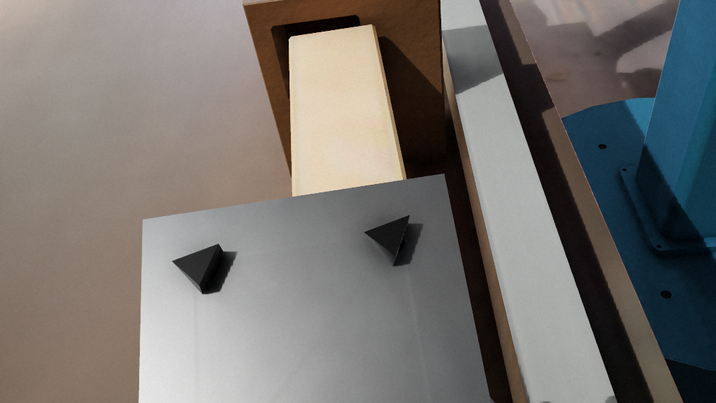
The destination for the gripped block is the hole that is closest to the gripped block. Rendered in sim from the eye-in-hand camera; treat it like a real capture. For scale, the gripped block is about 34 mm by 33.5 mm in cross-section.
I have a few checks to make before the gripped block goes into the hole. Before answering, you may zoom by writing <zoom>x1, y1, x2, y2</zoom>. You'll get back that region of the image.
<zoom>160, 0, 460, 300</zoom>
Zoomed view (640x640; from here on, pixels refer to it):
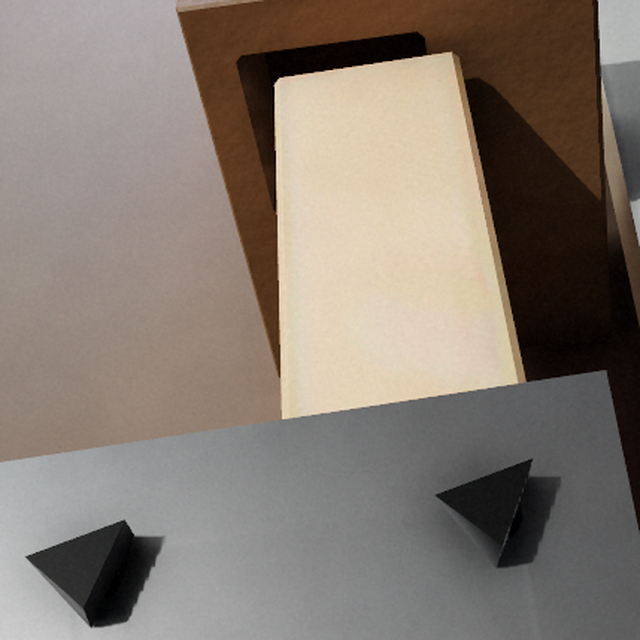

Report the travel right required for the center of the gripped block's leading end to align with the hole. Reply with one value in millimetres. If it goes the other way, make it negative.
-6.3

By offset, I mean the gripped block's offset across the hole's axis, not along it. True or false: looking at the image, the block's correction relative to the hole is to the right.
False

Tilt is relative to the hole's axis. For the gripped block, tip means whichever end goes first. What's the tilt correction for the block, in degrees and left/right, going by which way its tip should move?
4° right

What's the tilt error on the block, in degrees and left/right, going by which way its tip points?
4° left

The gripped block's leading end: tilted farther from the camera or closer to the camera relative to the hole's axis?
Closer

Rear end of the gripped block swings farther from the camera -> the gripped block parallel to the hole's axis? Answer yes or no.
No

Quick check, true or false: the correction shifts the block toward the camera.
True

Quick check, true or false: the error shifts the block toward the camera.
False

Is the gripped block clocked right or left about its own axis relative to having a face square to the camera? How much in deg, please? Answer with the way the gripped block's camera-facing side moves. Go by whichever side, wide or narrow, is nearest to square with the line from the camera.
Left, 2 deg

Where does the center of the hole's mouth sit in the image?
(345, 128)

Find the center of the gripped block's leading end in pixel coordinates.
(378, 142)

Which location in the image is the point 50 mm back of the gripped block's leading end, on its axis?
(398, 317)

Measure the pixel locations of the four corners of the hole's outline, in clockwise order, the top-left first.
(234, 56), (423, 30), (446, 193), (274, 215)

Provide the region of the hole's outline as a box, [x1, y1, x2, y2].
[234, 30, 446, 215]

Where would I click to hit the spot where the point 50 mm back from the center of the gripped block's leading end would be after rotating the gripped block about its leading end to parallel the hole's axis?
(380, 309)

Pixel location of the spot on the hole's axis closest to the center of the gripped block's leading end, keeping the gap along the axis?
(344, 136)

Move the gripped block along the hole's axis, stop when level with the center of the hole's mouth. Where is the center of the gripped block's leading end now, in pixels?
(378, 134)

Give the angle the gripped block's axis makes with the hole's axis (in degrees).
4 deg
